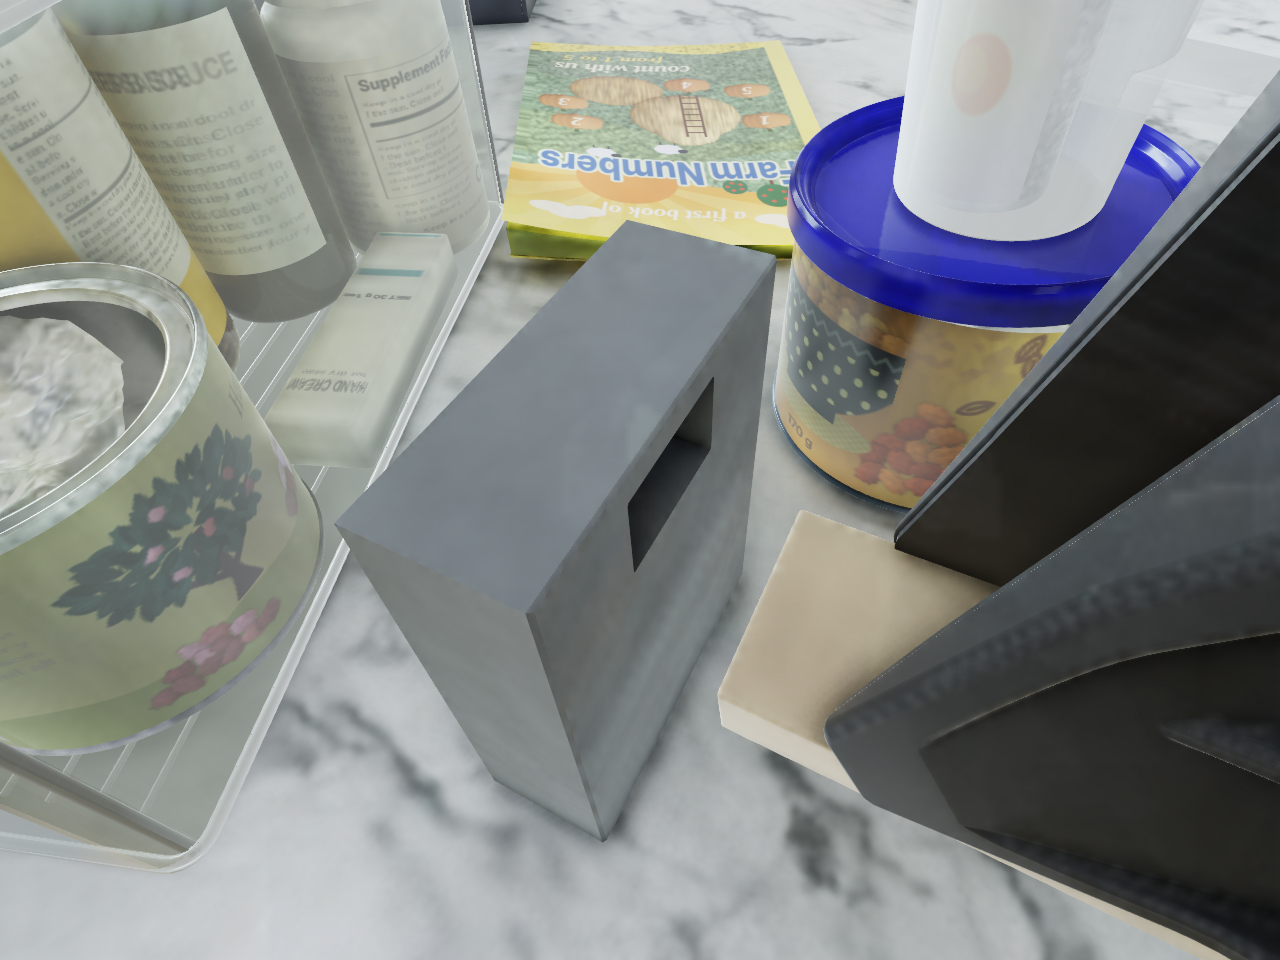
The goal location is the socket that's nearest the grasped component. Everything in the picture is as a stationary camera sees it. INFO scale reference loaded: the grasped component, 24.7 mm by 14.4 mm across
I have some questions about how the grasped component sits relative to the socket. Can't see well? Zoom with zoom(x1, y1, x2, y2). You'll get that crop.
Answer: zoom(390, 180, 1010, 800)
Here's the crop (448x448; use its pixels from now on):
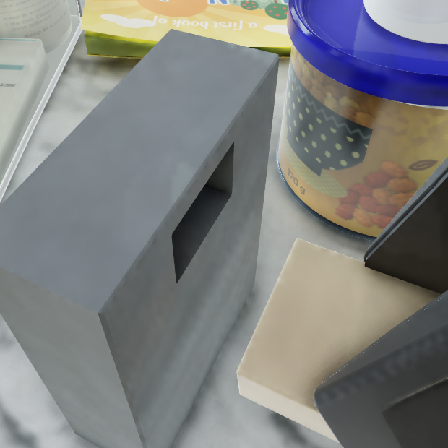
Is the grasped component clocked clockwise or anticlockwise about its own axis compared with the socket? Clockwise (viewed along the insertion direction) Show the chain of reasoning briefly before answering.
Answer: Across its leading end, its midline runs from (236, 384) to (294, 255)
Matched to the socket, that would run from (236, 379) to (293, 262)
So it's rolled about 10° anticlockwise
=> Anticlockwise
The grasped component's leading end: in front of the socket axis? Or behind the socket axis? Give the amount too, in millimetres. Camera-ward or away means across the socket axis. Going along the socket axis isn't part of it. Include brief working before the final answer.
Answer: Leading end at (267, 316), socket at (205, 211)
Gap along the axis ≈ 18.5 mm
Pushed straight in, it lands at (170, 275)
Its miss has a component of 9.5 px toward the viewer
Scale that way ≈ 1.63 px/mm
Offset = 9.5 / 1.63 = 5.8 mm
=> In front, 5.8 mm
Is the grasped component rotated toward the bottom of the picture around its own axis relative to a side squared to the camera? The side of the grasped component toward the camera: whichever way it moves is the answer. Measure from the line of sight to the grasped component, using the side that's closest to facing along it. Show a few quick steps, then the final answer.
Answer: Across its leading end, its midline runs from (236, 384) to (294, 255)
Square to the camera, that would run from (239, 386) to (293, 248)
So it's rolled about 19° toward the top of the picture
=> No
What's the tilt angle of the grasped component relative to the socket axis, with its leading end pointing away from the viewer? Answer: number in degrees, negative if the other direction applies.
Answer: 0
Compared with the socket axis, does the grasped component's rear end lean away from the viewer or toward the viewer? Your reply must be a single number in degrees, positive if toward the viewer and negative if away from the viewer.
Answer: 0
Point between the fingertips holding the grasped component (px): (351, 346)
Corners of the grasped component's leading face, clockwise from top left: (296, 236), (291, 273), (238, 394), (235, 372)
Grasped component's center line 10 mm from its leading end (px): (325, 341)
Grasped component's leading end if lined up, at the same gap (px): (298, 245)
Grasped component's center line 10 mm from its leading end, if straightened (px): (325, 340)
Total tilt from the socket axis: 0°
